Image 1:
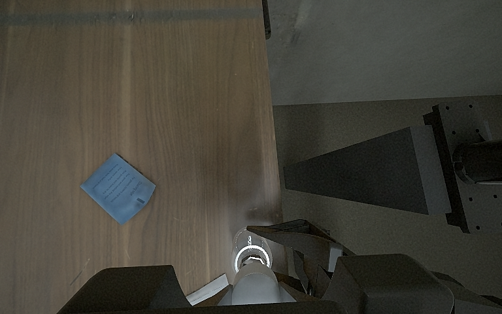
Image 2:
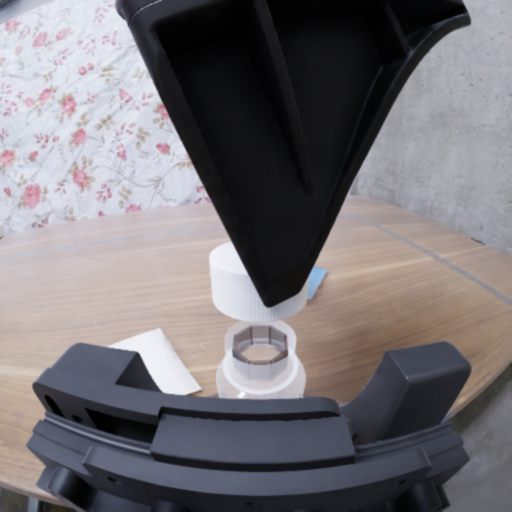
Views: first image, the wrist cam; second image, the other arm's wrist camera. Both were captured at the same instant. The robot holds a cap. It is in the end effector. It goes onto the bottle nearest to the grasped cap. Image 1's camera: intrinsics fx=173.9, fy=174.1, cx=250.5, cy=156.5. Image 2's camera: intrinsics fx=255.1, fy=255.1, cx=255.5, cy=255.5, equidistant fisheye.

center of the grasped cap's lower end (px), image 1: (255, 286)
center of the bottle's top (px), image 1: (253, 270)
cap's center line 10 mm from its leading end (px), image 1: (255, 294)
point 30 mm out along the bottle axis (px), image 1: (255, 290)
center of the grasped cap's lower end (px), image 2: (260, 295)
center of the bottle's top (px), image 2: (260, 342)
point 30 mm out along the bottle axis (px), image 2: (259, 285)
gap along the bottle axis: 25.4 mm
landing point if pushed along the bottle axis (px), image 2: (260, 342)
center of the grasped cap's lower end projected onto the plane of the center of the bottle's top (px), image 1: (253, 270)
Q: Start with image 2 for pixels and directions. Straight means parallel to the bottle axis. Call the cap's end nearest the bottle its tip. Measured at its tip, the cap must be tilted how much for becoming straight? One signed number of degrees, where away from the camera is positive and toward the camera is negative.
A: +3.2°
